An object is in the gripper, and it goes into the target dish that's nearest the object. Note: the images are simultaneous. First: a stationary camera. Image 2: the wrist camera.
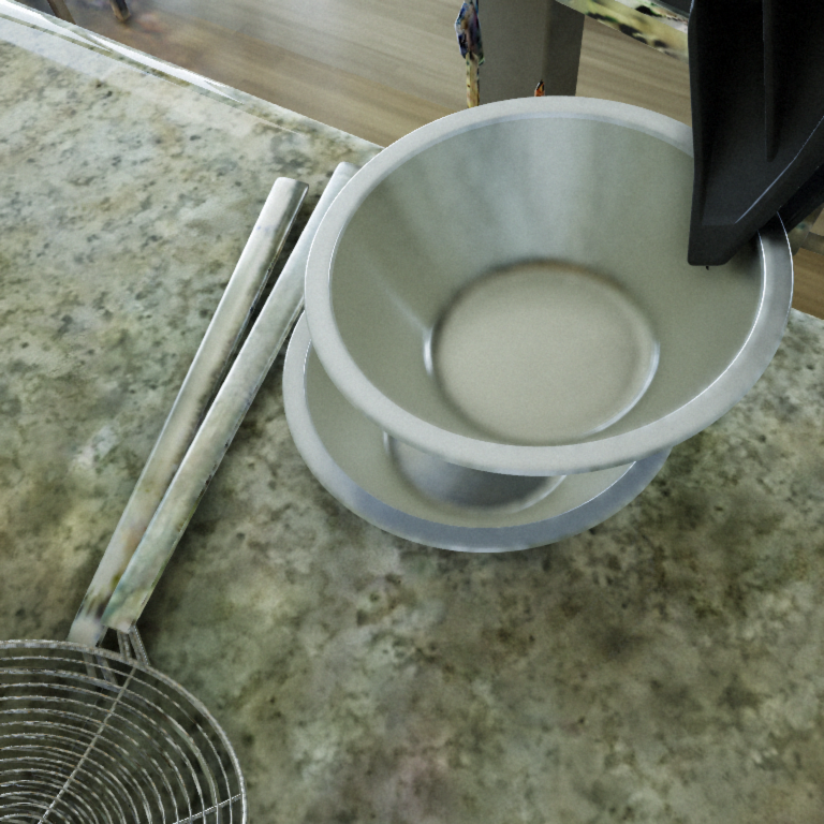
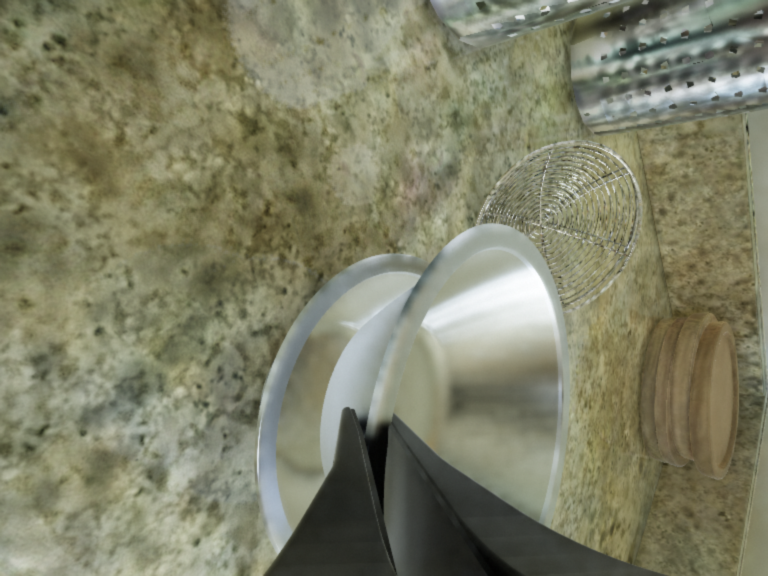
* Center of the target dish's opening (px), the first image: (481, 363)
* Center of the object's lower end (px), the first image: (539, 351)
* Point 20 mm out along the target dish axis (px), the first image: (481, 328)
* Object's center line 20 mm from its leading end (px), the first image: (539, 316)
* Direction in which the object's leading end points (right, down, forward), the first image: [0.13, 0.51, 0.85]
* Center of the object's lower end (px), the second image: (385, 410)
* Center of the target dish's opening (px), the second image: (398, 418)
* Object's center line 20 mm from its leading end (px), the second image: (428, 420)
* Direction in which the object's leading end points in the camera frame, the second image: [-0.79, -0.03, 0.61]
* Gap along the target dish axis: 9 mm
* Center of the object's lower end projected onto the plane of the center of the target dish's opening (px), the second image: (369, 406)
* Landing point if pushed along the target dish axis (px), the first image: (538, 366)

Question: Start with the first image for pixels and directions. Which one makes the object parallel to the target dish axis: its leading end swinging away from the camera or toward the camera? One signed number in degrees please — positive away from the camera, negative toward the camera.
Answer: -2

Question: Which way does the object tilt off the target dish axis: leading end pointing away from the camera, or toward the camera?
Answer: Away

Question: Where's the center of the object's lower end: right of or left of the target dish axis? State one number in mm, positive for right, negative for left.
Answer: 20

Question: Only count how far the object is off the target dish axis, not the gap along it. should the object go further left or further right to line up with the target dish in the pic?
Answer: further left

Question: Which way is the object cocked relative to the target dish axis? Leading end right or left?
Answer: Right

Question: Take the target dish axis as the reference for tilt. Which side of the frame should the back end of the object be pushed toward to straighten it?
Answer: Right
